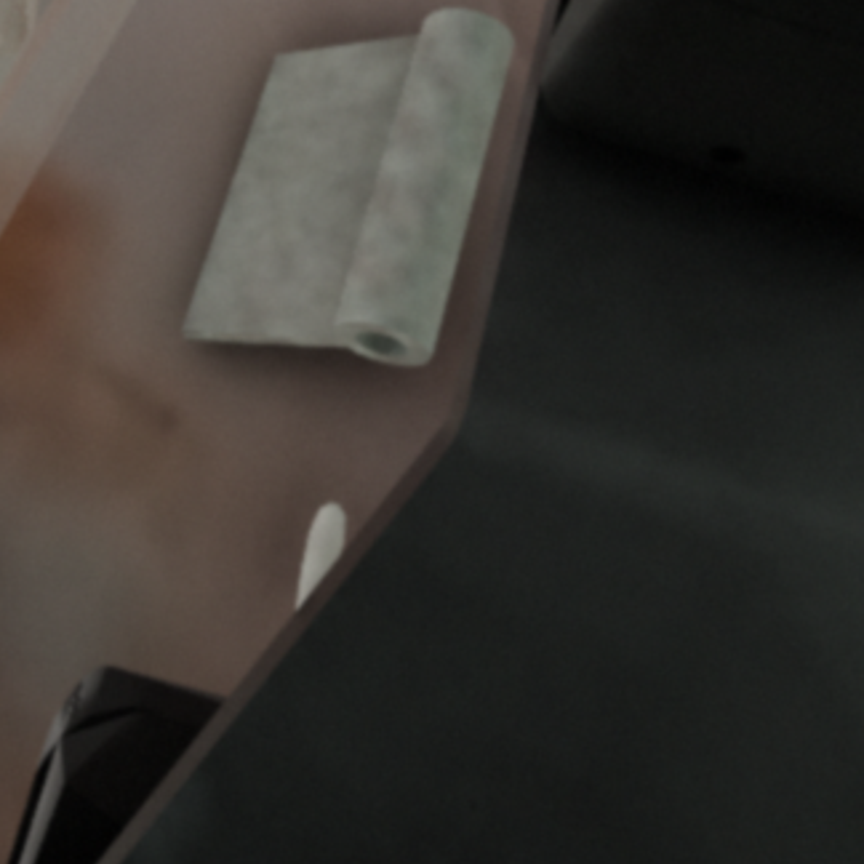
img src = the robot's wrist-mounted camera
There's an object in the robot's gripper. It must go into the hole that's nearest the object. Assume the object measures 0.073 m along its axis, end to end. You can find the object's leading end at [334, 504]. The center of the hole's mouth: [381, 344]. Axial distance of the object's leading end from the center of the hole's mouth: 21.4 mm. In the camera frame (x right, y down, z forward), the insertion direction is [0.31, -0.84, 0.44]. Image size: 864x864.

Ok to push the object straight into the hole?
Yes. It's lined up and straight, so slide it straight in.
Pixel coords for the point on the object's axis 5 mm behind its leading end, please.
[324, 545]
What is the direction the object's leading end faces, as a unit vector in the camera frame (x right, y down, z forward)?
[0.28, -0.86, 0.42]
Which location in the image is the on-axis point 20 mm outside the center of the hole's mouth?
[339, 494]
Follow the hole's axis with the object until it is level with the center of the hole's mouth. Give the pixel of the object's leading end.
[379, 343]
